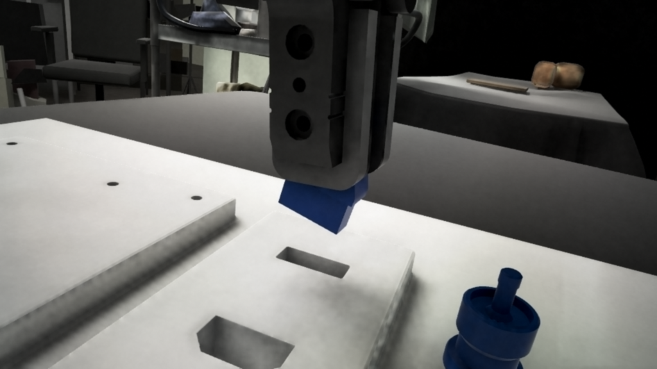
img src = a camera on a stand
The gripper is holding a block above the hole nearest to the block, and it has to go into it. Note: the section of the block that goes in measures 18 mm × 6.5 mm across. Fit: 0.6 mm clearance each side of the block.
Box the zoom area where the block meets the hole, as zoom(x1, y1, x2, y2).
zoom(230, 180, 370, 320)
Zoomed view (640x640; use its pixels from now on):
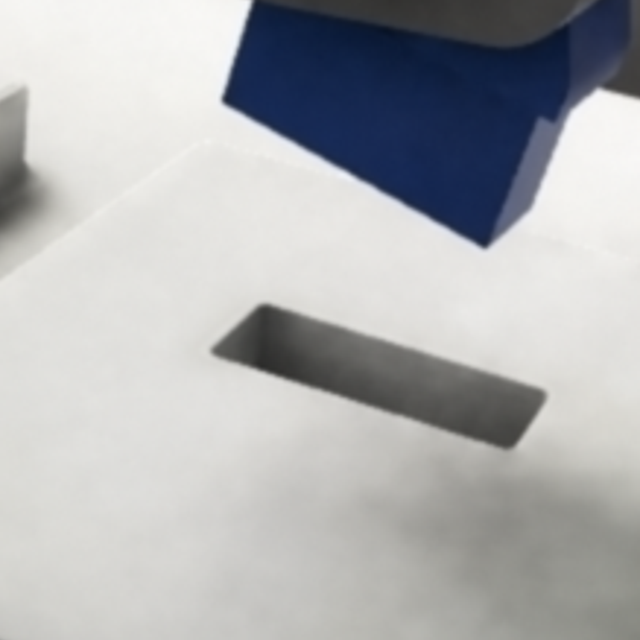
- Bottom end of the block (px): [376, 155]
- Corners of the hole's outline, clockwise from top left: [207, 352], [263, 301], [552, 390], [512, 449]
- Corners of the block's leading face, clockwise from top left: [219, 101], [276, 69], [531, 209], [485, 249]
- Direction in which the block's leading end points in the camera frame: [-0.31, 0.86, 0.41]

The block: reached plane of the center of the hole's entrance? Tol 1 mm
No
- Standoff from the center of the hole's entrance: 13.9 mm
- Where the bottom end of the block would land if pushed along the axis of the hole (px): [348, 364]
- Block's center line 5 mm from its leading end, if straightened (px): [386, 76]

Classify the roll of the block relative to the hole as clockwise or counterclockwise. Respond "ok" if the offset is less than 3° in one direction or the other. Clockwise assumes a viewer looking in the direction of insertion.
Clockwise

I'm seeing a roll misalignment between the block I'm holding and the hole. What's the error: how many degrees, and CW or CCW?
4° CW

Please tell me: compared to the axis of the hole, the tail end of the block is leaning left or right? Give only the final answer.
Right

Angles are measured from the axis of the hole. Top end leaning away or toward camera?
toward
